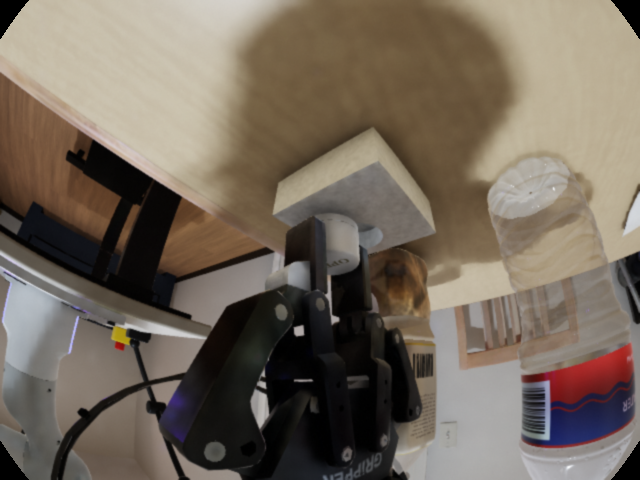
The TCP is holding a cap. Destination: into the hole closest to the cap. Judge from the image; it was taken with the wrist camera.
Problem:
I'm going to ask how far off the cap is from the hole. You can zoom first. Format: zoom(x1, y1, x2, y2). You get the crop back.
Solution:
zoom(240, 150, 410, 320)
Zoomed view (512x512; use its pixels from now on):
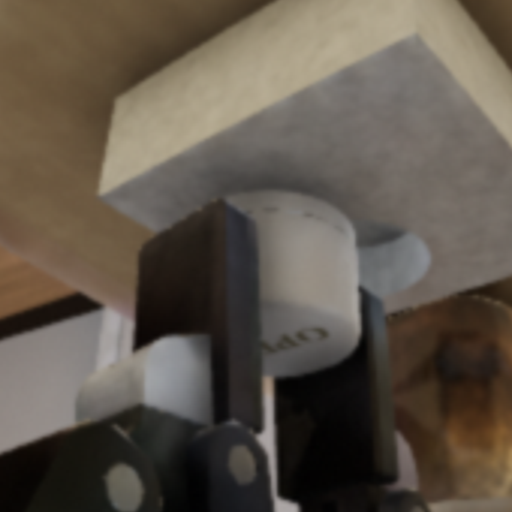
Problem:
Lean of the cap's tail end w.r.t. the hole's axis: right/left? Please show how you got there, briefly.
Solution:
Leading end at [268, 241]
20 mm back along its center line: [271, 339]
If it were straight, that would be at [265, 341]
The difference has a component of 6.4 px right
At about 5.9 px/mm, that's 6.4 / 5.9 = 1.1 mm
Its tail end leans asin(1.1 / 20) = 3° that way, so its leading end points left
Final answer: right
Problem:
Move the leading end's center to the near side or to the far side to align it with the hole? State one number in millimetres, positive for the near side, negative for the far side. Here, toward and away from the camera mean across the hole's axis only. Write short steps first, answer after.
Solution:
Leading end at [268, 241], hole at [349, 263]
Gap along the axis ≈ 2.9 mm
Pushed straight in, it lands at [269, 227]
Its miss has a component of 35.5 px to the near side
Scale that way ≈ 2.72 px/mm
Offset = 35.5 / 2.72 = 13.1 mm
Final answer: -13.1
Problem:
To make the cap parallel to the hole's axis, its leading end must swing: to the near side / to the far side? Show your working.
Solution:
If it were straight, the cap would be seen about 59° from end-on
It's seen about 56° from end-on
Its tail end leans 59 - 56 = 3° to the near side, so its leading end points to the far side
Final answer: near side
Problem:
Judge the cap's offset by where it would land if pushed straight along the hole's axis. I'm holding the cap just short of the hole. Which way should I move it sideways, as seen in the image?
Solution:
Right.
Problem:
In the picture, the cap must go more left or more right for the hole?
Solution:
More right
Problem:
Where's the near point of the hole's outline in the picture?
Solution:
[353, 219]
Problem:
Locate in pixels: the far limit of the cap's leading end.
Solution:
[272, 284]
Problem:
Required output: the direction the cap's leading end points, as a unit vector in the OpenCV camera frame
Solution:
[0.00, -0.85, 0.52]
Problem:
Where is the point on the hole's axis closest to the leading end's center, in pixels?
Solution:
[350, 276]
